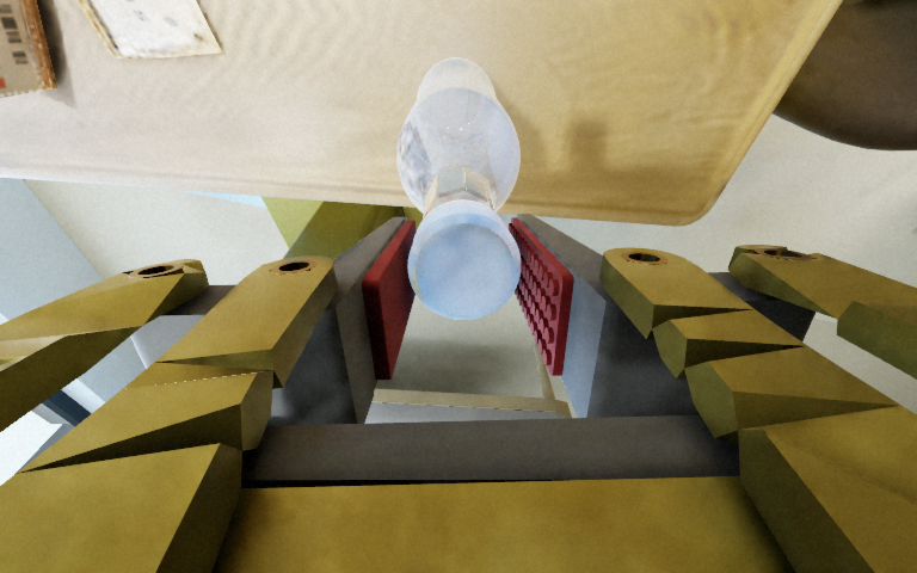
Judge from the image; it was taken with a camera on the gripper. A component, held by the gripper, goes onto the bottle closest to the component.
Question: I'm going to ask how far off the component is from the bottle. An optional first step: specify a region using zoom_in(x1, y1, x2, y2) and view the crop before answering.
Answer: zoom_in(370, 100, 570, 300)
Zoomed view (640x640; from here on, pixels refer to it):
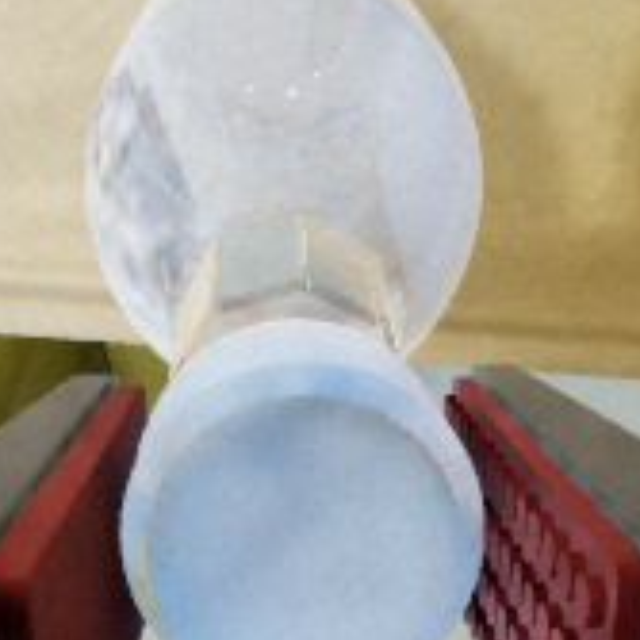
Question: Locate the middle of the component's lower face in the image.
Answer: x=295, y=476
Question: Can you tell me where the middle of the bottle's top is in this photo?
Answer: x=291, y=393
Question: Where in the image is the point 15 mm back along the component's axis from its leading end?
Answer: x=300, y=523
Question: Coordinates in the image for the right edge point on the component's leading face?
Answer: x=448, y=471
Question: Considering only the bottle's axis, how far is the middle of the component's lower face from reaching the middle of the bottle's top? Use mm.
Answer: 11.3 mm
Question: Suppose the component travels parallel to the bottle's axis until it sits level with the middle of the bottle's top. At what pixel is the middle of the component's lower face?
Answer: x=293, y=420
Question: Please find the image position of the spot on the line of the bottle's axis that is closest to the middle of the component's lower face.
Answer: x=292, y=448
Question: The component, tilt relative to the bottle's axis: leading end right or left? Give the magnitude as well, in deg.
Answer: 1.5 degrees left
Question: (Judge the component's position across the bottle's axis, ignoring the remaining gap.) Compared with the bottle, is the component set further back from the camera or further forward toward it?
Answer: Further back
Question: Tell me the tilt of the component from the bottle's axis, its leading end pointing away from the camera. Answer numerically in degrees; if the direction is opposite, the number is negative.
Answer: 17.1
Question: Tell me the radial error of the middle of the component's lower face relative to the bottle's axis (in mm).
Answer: 3.4
